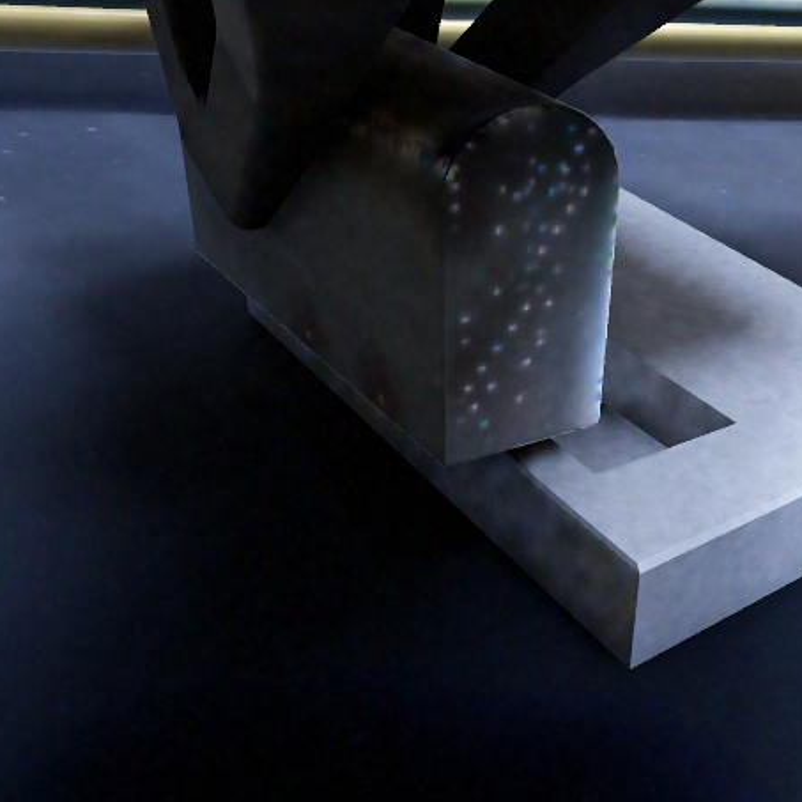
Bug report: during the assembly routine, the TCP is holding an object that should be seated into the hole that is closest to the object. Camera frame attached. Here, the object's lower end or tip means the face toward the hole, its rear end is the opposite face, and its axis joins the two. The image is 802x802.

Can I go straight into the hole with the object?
No. Tilt the object's rear end 2.5° closer to the camera, pivoting on its lower end. Shift the object 17 mm right and 5 mm farther from the camera. Then guide it straight in.
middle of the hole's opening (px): (513, 333)
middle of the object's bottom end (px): (380, 331)
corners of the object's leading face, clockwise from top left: (197, 254), (334, 233), (598, 424), (445, 472)
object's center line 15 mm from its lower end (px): (375, 214)
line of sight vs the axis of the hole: 61.8°
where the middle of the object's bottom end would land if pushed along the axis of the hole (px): (381, 349)
